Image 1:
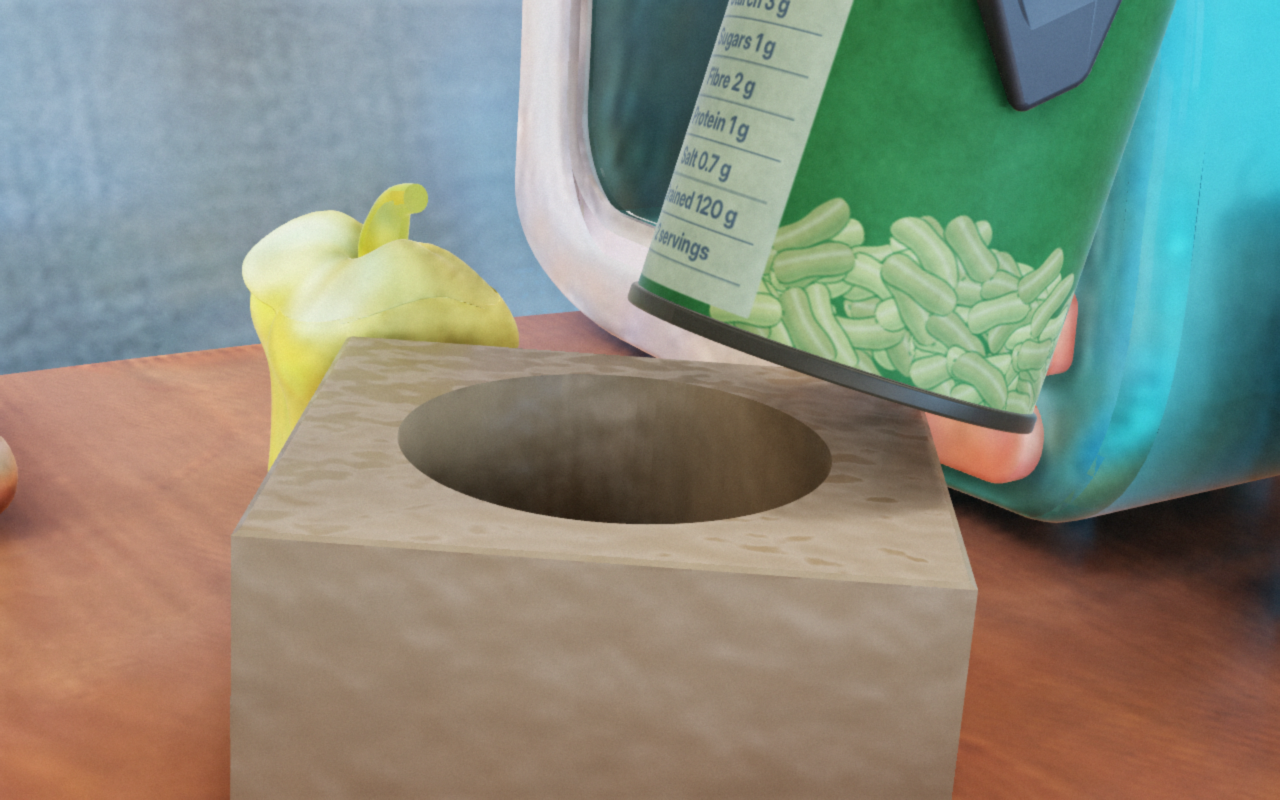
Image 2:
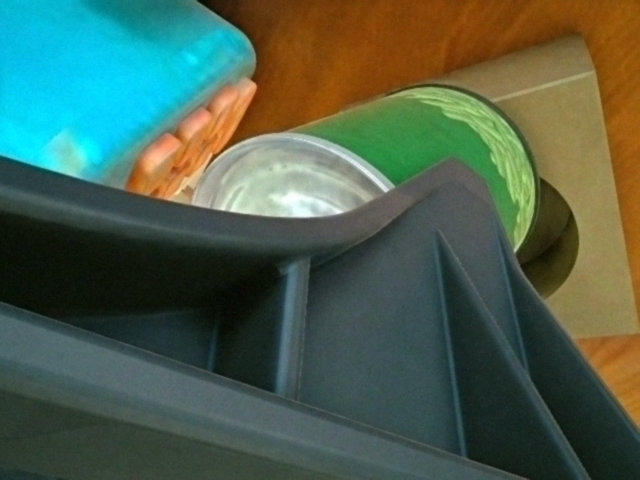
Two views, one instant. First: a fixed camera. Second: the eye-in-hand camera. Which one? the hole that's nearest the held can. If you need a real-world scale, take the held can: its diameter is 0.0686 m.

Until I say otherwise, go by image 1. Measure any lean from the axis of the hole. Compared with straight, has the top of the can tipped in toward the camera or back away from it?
It has tipped 12 degrees back away from the camera.
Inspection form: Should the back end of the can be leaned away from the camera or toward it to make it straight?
The back end should be leaned 12° toward the camera.
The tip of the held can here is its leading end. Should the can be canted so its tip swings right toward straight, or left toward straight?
Right
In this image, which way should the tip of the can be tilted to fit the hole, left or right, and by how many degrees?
Right, 14 degrees
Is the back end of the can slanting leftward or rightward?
It slants rightward.
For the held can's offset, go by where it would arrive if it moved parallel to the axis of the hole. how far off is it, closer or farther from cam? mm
farther, 6.2 mm
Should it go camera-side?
Yes.
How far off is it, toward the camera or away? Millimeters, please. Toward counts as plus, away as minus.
-6.2 mm
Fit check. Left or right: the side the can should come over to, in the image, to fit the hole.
Left
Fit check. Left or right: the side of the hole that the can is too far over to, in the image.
Right
